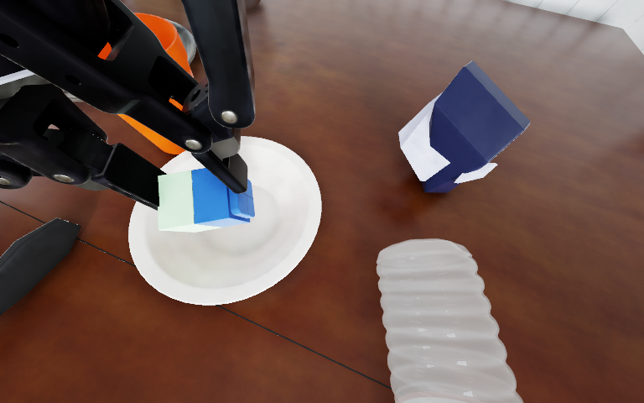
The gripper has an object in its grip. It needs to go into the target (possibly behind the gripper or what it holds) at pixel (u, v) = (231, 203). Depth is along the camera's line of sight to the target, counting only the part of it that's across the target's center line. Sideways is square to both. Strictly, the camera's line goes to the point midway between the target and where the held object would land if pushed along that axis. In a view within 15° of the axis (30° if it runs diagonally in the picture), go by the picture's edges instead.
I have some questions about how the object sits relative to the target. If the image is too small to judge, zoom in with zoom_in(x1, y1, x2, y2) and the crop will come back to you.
zoom_in(10, 93, 320, 403)
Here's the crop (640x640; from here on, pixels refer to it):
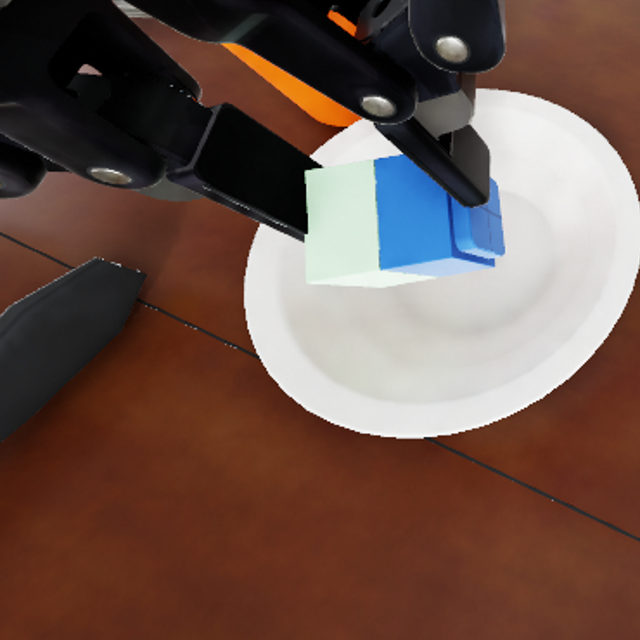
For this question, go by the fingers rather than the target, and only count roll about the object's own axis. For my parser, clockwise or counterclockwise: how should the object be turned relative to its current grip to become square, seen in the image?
counterclockwise
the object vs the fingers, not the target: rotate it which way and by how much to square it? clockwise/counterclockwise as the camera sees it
counterclockwise, 2°
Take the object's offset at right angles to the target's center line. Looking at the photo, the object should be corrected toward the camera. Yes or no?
No
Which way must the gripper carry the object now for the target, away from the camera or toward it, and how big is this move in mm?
Away from the camera, 3.0 mm.
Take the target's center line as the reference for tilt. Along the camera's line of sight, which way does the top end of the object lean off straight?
Toward the camera
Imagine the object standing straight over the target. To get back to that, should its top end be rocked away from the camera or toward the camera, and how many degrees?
Away from the camera, 9 degrees.
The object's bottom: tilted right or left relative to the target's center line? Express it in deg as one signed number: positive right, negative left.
+15
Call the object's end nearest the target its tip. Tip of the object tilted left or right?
Right
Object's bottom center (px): (436, 232)
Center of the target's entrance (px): (456, 227)
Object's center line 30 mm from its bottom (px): (379, 214)
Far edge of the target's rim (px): (373, 126)
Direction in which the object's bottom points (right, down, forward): [0.02, 0.19, 0.98]
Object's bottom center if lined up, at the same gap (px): (447, 215)
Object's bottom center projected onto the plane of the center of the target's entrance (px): (445, 243)
